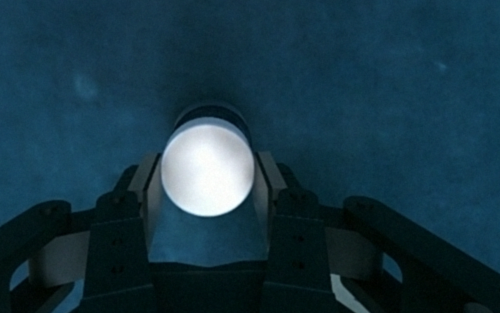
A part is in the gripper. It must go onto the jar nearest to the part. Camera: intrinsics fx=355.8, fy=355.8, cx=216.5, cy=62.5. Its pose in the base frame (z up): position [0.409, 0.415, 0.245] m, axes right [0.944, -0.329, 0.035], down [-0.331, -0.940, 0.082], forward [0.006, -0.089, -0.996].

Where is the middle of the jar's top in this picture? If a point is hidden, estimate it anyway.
[211, 153]
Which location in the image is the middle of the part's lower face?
[207, 160]
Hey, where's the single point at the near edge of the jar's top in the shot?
[210, 115]
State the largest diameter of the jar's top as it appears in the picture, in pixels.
76 px
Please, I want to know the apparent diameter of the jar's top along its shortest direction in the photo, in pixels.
73 px
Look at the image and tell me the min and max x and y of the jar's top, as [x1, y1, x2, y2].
[174, 116, 249, 189]
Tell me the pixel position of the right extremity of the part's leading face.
[252, 158]
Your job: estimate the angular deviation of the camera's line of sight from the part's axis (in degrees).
19.7°
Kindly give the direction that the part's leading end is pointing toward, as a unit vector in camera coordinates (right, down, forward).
[-0.02, -0.08, 1.00]
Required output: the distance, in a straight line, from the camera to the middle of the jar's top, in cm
17.5 cm
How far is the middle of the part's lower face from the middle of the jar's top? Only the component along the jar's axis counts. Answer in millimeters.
9 mm
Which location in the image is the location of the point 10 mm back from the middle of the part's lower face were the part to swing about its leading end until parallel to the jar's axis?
[208, 169]
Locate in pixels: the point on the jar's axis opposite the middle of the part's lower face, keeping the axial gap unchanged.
[212, 159]
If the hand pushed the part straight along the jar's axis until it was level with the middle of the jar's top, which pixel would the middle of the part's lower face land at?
[207, 154]
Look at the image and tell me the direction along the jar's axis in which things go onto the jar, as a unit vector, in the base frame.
[0.00, 0.00, -1.00]
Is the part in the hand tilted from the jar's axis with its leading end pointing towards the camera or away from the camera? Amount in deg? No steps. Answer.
Away, 0.4°
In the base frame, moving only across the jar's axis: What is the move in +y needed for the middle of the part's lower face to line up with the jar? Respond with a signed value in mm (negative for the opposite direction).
0
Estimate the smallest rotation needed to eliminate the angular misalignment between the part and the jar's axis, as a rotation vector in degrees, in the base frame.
[1, 0, 0]
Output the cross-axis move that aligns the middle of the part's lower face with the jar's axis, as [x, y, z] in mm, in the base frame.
[1.9, -0.3, 0.0]
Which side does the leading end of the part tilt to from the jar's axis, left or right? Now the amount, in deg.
Right, 0.6°
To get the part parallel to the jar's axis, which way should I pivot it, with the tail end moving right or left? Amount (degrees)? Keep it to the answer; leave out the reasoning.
Right, 0.6°
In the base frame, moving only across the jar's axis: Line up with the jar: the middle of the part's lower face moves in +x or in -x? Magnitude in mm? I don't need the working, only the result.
+x, 2 mm
